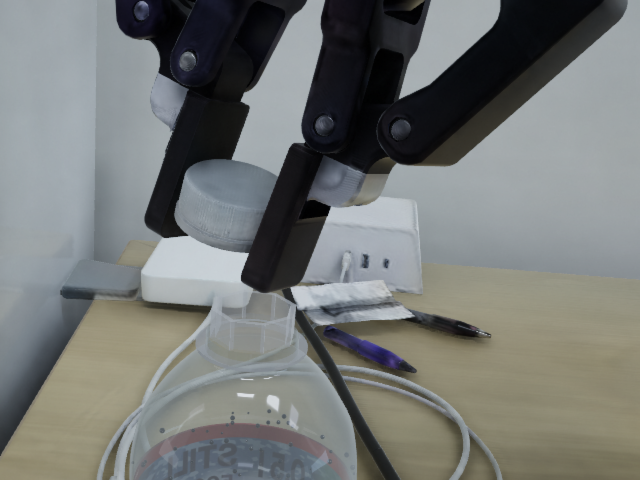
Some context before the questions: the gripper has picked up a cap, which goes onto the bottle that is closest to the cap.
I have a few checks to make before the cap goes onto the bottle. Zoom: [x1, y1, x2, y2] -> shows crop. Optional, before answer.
[100, 120, 370, 390]
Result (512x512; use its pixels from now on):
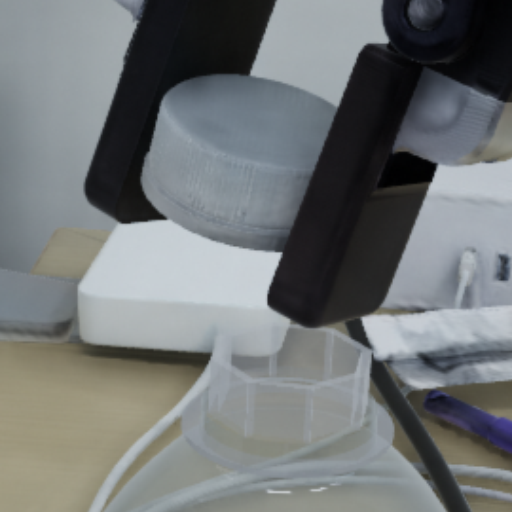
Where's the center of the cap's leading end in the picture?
(246, 197)
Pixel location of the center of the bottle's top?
(292, 354)
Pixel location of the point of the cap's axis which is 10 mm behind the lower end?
(261, 132)
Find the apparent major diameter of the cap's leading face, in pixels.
213 px
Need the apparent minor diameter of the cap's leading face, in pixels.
97 px
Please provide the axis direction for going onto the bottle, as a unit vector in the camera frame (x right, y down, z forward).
[-0.08, 0.94, 0.34]
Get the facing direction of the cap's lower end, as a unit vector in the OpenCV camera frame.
[-0.24, 0.86, 0.45]
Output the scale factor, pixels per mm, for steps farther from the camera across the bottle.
2.9
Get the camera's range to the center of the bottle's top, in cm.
26.0 cm
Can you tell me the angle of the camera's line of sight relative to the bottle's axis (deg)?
66°
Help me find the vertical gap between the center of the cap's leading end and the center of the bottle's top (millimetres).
24.7 mm
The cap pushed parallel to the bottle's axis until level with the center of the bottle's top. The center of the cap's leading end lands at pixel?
(238, 364)
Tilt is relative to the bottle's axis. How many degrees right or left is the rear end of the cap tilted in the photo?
9° right.
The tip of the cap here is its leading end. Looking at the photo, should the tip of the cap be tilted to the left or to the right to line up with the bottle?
To the right.
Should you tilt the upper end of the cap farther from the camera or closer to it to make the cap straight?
farther
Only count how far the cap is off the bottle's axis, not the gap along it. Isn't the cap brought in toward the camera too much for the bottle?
Yes
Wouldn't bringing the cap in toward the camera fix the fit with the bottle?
No
